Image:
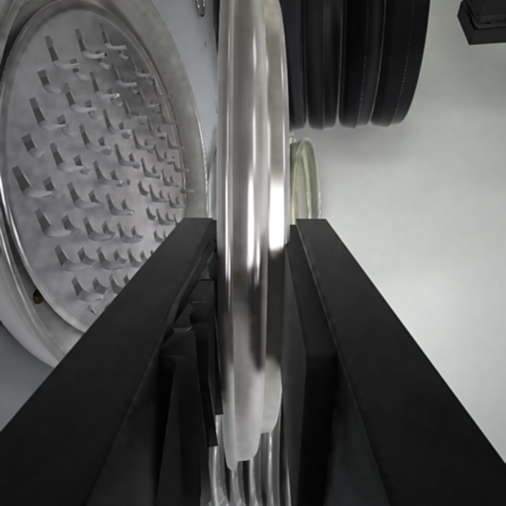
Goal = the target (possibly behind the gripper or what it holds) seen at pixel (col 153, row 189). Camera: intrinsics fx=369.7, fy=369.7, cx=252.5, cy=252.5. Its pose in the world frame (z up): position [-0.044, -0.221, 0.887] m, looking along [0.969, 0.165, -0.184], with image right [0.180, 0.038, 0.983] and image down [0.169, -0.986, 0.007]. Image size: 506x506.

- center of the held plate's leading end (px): (232, 222)
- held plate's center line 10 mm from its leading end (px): (260, 222)
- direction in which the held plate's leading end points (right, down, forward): [-1.00, 0.00, -0.02]
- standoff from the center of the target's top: 33.1 mm
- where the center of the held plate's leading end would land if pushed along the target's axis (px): (145, 223)

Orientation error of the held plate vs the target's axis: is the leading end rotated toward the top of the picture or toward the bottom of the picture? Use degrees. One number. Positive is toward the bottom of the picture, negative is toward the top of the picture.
-1.2

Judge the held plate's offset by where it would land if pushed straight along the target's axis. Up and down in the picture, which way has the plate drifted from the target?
Down

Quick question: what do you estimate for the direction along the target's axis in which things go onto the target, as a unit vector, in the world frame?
[0.00, 0.00, -1.00]

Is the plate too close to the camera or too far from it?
Too close

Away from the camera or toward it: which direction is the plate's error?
Toward the camera.

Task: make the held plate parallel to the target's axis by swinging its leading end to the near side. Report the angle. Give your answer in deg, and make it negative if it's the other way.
-11.9

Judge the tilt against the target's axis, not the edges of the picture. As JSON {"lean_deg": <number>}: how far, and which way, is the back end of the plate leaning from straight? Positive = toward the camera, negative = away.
{"lean_deg": -11.9}

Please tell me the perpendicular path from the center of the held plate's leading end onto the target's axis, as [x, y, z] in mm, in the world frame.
[3.6, 14.4, 0.0]

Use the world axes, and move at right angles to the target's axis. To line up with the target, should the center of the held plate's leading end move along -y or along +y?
+y

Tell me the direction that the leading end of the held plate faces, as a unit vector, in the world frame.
[-0.20, -0.04, -0.98]
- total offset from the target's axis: 14.8 mm
